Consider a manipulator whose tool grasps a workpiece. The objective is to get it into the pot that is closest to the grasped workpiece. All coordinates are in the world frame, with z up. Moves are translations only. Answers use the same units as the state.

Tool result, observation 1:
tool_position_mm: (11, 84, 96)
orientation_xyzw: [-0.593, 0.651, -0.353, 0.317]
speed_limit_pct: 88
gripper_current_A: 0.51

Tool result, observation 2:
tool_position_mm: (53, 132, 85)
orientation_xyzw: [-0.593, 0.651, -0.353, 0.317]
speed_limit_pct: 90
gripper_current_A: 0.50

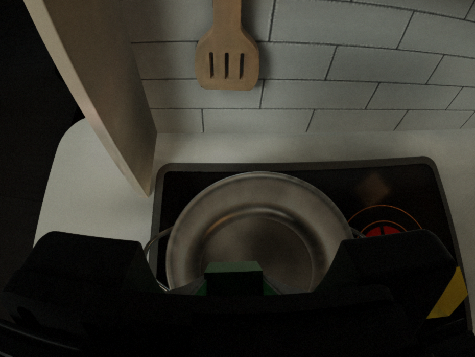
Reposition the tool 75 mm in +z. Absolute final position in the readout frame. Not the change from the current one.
(53, 132, 160)
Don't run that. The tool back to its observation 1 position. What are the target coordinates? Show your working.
Now at (53, 132, 85)
Move by (-42, -48, 11)
x: 53 - 42 = 11
y: 132 - 48 = 84
z: 85 + 11 = 96
=> (11, 84, 96)
